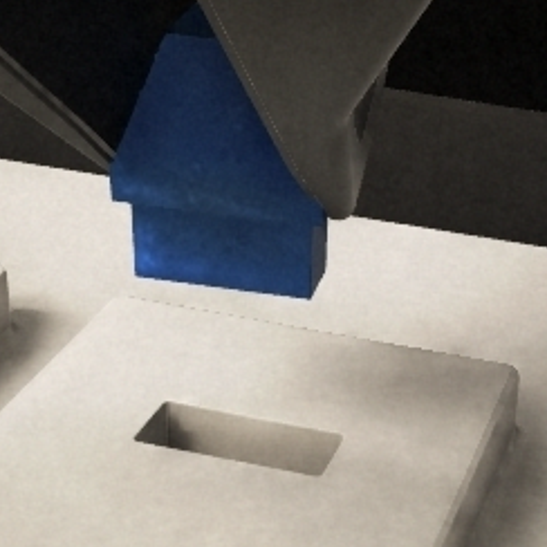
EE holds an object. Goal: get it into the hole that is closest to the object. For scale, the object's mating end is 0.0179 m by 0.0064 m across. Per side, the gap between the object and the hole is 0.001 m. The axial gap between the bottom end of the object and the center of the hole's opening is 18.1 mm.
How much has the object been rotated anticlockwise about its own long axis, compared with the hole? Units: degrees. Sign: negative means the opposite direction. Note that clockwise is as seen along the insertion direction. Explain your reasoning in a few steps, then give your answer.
Across its lower end, its midline runs from (145, 261) to (318, 285)
Matched to the hole, that would run from (148, 258) to (316, 288)
So it's rolled about 5° anticlockwise
Answer: 5
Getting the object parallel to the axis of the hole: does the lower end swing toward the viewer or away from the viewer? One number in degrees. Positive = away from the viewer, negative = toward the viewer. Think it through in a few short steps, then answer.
If it were straight, the object would be seen about 63° from end-on
It's seen about 61° from end-on
Its back end leans 63 - 61 = 2° toward the viewer, so its lower end points away from the viewer
Answer: -2
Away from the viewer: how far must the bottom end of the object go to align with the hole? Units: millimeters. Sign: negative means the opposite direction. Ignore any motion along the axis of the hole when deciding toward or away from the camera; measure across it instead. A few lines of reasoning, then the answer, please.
Lower end at (231, 273), hole at (239, 436)
Gap along the axis ≈ 18.1 mm
Pushed straight in, it lands at (233, 428)
Its miss has a component of 8.0 px away from the viewer
Scale that way ≈ 5.11 px/mm
Offset = 8.0 / 5.11 = 1.6 mm
Answer: -1.6
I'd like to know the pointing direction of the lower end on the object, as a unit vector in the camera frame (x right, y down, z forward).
[-0.05, 0.83, 0.56]
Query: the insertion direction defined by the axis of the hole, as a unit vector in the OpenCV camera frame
[-0.05, 0.85, 0.53]
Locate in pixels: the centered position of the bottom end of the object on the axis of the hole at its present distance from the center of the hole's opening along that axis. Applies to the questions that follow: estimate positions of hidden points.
(238, 280)
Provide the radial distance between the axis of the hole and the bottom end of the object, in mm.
1.7 mm
